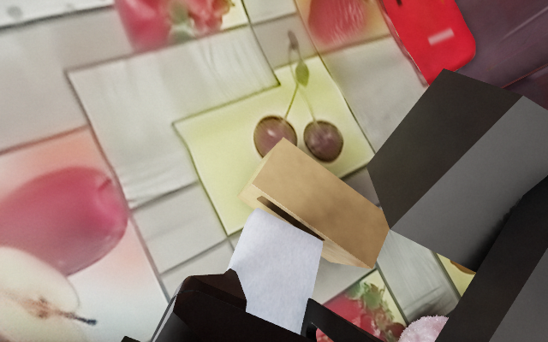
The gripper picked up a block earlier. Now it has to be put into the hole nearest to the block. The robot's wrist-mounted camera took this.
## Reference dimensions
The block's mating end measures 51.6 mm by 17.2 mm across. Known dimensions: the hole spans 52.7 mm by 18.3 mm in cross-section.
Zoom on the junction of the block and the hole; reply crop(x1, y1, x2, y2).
crop(190, 142, 390, 342)
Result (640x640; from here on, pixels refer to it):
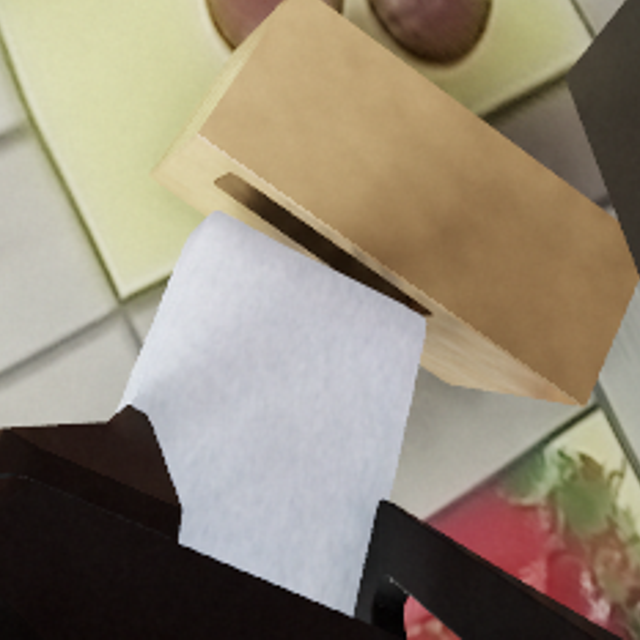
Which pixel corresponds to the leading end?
(309, 272)
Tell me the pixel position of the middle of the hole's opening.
(321, 247)
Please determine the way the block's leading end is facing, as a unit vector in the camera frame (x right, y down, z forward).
[0.30, -0.75, 0.58]
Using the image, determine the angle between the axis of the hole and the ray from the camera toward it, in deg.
76
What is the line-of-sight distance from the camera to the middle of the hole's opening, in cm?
18.7 cm
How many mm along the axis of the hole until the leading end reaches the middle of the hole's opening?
6.0 mm
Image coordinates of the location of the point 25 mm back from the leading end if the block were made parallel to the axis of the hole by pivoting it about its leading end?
(246, 379)
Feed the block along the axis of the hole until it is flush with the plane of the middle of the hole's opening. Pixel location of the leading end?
(323, 248)
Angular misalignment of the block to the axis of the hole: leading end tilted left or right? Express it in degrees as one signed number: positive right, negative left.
-12
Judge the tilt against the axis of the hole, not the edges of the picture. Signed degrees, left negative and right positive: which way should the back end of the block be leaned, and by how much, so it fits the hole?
-12°
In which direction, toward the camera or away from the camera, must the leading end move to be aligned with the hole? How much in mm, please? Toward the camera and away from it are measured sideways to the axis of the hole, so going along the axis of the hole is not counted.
Hard to tell from this view: probably between 4.0 mm toward and 7.0 mm away. A closer look or another angle would help.
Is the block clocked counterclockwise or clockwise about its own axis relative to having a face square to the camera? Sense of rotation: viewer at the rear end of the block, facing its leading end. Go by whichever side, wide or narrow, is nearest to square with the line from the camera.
Clockwise
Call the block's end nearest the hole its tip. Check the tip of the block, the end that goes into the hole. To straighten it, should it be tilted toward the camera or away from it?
Toward the camera
